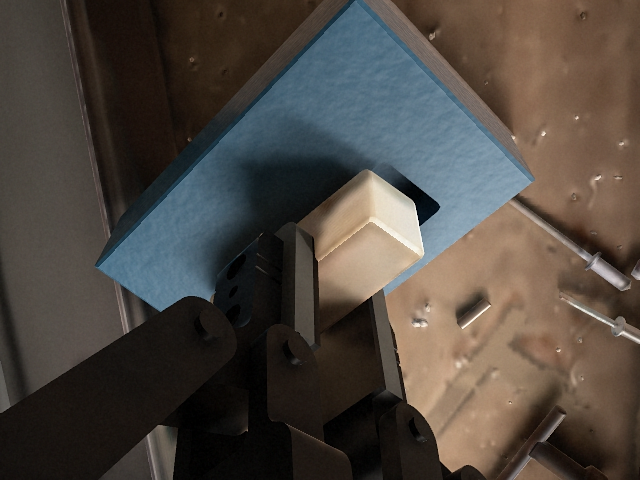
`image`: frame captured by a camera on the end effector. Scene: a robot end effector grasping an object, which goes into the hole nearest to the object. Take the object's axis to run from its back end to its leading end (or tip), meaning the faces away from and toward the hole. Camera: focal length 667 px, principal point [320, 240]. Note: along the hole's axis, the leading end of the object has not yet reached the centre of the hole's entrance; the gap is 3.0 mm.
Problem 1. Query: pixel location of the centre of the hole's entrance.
[325, 259]
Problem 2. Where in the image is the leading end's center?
[307, 252]
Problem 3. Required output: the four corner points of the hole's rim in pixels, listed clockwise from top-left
[218, 304], [385, 155], [443, 209], [275, 345]
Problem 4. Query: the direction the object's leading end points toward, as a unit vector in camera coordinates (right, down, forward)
[-0.01, -0.63, 0.78]
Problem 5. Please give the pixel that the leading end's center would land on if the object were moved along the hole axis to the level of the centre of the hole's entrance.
[307, 246]
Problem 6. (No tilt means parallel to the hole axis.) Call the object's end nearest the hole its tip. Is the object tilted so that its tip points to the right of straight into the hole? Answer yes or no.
no
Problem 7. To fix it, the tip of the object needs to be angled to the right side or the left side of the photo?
It needs to be angled to the right side.
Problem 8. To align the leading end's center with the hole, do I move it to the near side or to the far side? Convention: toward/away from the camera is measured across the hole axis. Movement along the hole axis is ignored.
Far side
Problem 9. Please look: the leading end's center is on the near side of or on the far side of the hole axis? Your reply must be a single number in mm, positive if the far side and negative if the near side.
-3.8
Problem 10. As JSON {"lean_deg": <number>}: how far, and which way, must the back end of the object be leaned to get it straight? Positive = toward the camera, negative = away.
{"lean_deg": 6}
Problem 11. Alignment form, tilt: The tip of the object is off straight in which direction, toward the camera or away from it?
The tip is off straight by 6° toward the camera.
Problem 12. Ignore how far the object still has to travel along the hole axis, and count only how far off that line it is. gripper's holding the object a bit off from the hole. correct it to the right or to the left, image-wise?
to the right
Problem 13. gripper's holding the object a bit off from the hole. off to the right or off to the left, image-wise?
to the left
